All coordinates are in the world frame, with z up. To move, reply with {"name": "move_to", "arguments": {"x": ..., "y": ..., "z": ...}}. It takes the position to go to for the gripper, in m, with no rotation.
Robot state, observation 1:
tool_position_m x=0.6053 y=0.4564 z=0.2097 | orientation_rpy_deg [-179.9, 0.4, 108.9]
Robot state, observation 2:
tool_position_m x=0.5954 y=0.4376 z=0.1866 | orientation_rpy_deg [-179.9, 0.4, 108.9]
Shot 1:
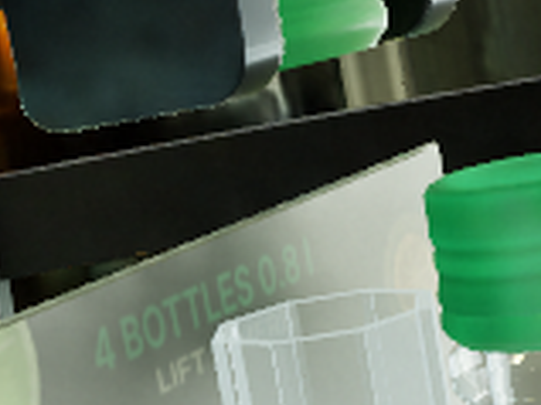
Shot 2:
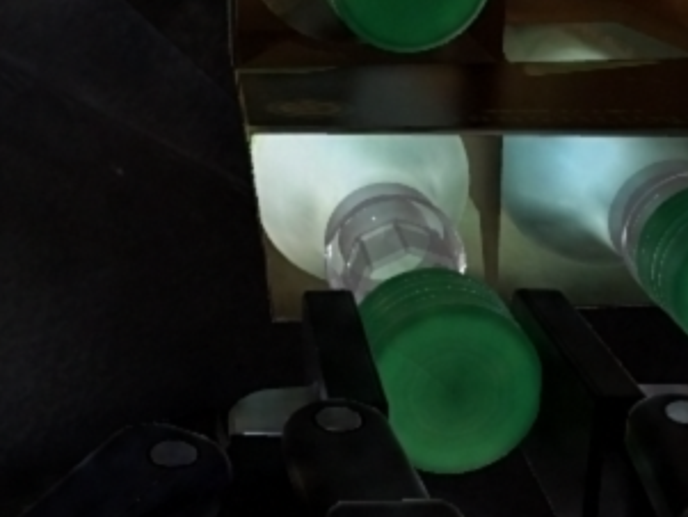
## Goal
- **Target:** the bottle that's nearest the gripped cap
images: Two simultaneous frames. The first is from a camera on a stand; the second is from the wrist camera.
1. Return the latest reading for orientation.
[-179.9, 0.4, 108.9]

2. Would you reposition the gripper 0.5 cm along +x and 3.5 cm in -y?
{"name": "move_to", "arguments": {"x": 0.6004, "y": 0.4026, "z": 0.1866}}

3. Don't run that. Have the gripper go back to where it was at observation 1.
{"name": "move_to", "arguments": {"x": 0.6053, "y": 0.4564, "z": 0.2097}}
